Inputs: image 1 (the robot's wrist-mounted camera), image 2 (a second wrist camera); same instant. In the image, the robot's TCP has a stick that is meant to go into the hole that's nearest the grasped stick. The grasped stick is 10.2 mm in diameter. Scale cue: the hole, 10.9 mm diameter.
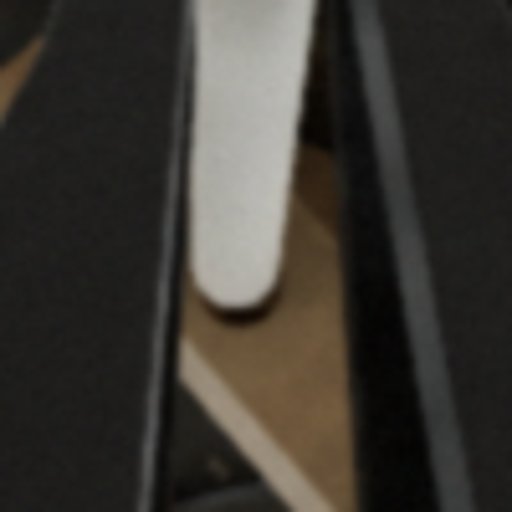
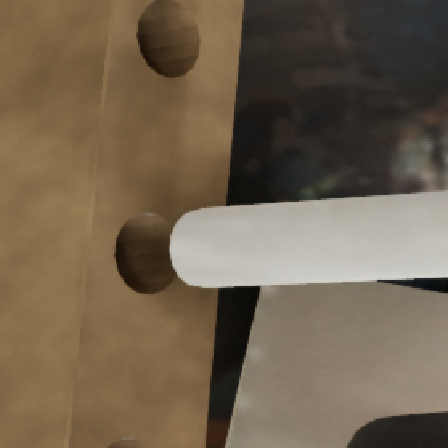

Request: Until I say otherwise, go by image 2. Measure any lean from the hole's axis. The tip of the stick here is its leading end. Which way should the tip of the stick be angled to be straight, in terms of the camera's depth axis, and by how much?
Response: Away from the camera, 4°
